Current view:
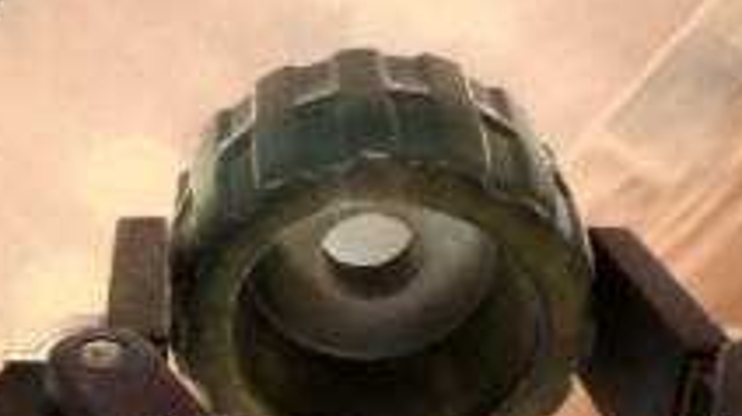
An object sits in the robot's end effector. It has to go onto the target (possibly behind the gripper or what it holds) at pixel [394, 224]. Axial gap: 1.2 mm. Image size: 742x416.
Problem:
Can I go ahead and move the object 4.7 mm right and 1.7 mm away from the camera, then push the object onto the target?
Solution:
Yes. It's already straight, so go ahead.

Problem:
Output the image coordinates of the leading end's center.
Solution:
(364, 222)

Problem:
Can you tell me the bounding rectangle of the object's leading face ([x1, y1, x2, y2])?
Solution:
[174, 44, 561, 373]

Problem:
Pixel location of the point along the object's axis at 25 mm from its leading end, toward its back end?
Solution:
(378, 317)

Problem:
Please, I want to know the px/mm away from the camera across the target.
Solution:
5.3

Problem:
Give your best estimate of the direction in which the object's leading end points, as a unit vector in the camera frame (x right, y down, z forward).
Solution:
[0.05, -0.48, 0.88]

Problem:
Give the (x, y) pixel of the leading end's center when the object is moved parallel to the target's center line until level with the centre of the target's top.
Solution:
(364, 218)
